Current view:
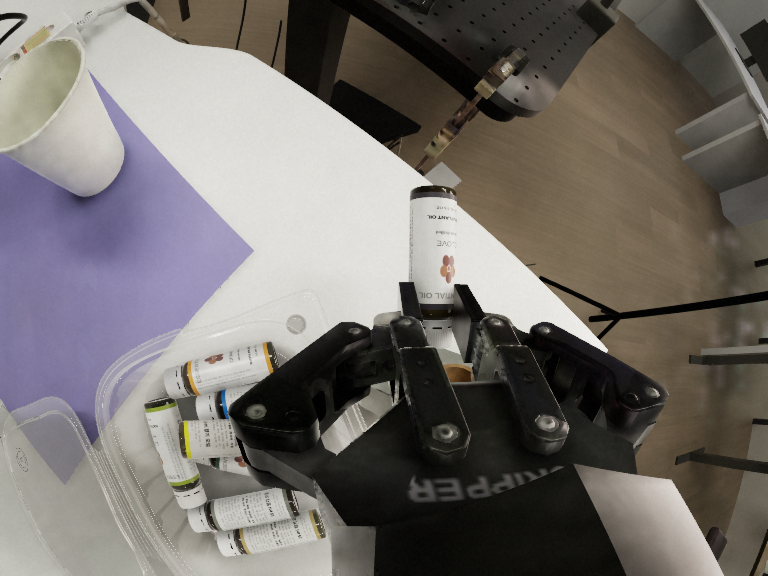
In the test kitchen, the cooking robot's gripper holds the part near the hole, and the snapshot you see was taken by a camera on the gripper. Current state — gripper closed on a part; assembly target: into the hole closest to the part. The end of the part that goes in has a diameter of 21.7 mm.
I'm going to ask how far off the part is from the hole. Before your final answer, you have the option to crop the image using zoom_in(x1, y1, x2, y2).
zoom_in(290, 200, 610, 520)
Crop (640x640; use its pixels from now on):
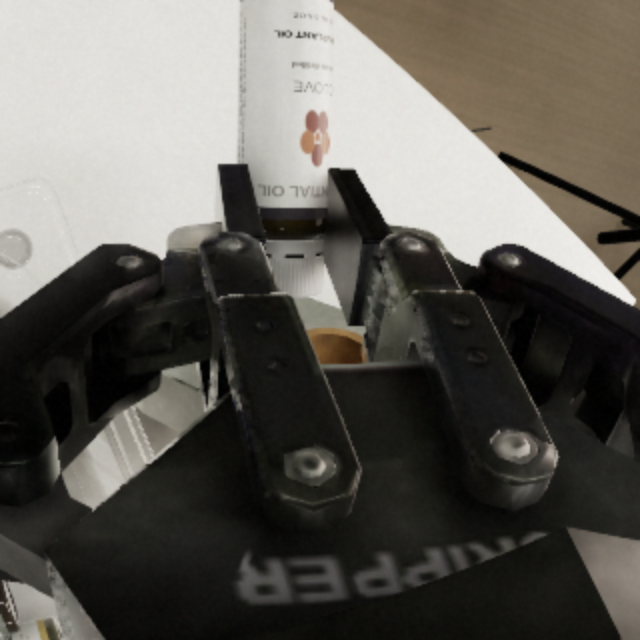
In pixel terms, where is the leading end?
[280, 291]
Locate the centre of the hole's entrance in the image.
[330, 361]
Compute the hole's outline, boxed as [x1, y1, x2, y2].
[286, 333, 373, 391]
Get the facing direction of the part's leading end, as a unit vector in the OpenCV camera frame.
[-0.02, 1.00, 0.03]
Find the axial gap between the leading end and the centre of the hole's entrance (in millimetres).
27.3 mm
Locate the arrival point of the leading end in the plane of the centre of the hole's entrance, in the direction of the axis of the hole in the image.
[276, 371]
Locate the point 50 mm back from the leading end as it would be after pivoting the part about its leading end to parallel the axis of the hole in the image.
[287, 103]
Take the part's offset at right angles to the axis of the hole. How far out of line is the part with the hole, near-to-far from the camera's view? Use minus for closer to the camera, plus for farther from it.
-5.7 mm
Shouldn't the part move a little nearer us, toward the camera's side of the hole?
No
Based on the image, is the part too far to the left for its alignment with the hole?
Yes
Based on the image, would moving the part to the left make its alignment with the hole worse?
Yes
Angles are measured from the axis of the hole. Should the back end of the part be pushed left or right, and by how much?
Right, 2°
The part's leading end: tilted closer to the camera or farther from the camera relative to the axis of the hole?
closer
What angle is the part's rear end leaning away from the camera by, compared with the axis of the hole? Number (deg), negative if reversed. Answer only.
25
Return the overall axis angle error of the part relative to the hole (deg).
25°
